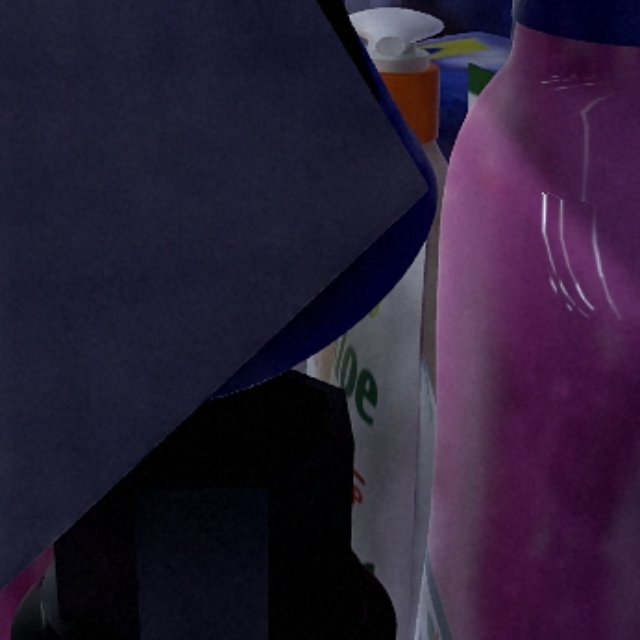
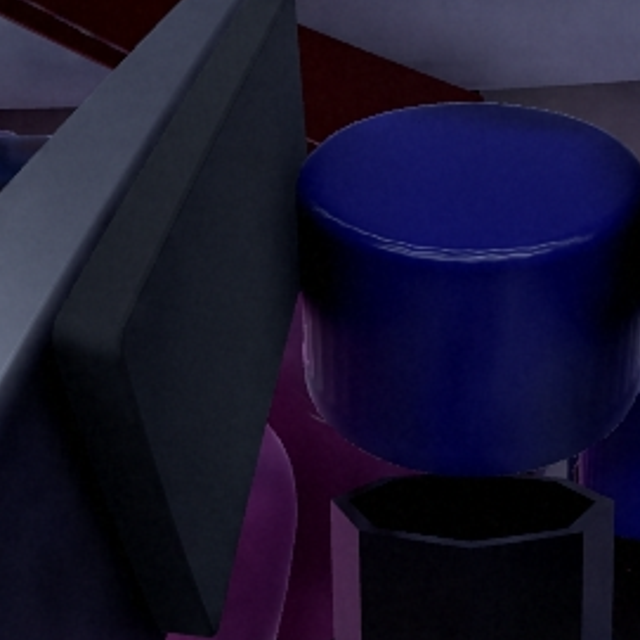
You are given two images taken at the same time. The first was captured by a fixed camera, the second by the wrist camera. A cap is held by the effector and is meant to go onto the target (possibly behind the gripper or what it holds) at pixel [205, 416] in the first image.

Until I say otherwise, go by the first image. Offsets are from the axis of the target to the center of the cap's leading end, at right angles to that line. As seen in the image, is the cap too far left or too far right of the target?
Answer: Too far right

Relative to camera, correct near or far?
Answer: Near

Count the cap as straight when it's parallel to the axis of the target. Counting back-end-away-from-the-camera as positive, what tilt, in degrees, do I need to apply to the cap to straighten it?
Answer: 13 degrees

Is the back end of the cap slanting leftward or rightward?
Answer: It slants leftward.
